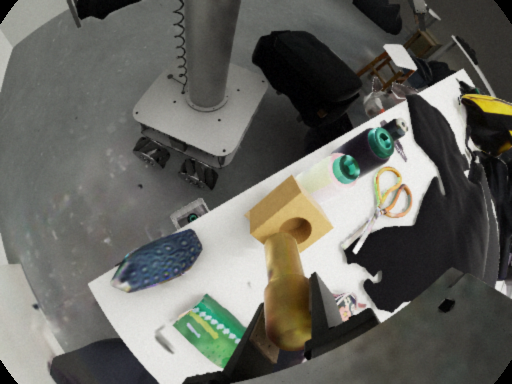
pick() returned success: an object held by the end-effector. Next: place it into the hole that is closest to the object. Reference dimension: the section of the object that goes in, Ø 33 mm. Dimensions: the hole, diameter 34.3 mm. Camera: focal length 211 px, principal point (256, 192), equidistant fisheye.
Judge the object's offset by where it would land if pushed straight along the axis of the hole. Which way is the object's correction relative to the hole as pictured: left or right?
Right

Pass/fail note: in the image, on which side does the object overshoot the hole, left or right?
Left

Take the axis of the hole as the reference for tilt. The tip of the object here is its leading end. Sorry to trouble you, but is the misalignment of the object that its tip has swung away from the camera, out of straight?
Yes

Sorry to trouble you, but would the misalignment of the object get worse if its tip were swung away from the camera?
Yes

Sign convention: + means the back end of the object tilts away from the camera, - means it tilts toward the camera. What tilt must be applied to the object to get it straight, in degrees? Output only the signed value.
+10.6

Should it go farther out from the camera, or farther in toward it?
Farther in toward the camera, 8.1 mm.
